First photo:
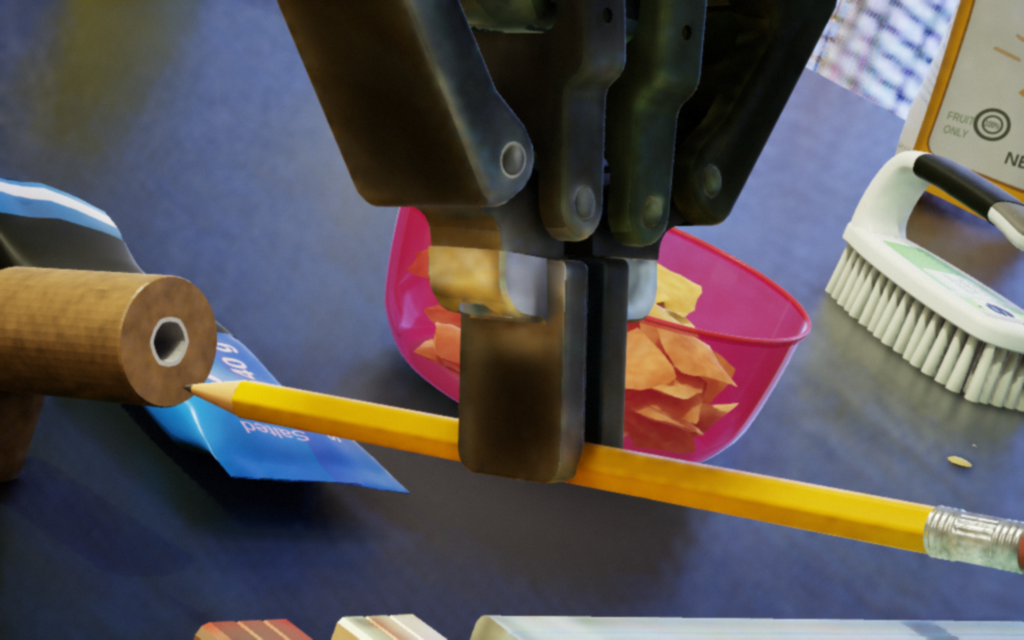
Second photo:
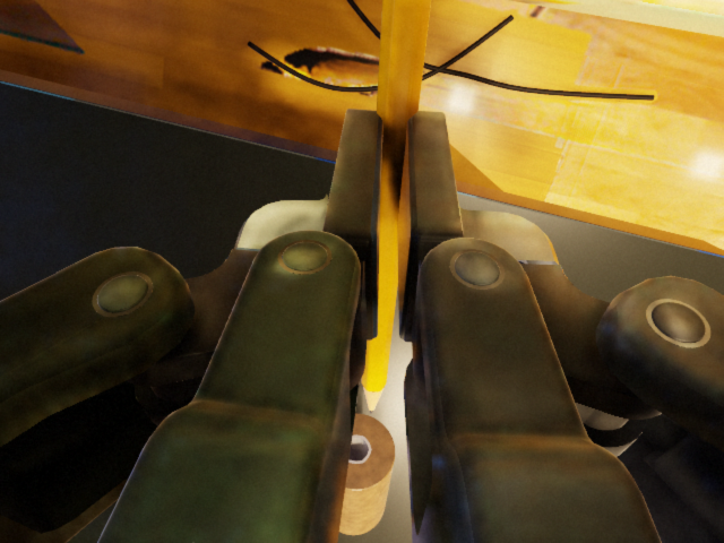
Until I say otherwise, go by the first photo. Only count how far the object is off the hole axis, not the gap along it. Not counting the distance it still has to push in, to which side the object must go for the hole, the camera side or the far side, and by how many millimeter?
To the far side, 3.5 mm.
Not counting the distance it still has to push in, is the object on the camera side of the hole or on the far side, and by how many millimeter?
On the camera side, 3.5 mm.
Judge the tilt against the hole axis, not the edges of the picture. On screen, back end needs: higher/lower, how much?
Higher, 3.6°
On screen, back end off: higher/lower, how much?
Lower, 3.6°
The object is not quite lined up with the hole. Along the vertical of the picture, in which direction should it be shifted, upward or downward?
Upward
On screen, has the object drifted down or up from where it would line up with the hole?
Down
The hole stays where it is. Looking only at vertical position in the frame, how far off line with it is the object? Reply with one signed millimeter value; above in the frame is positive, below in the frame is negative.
-8.4 mm
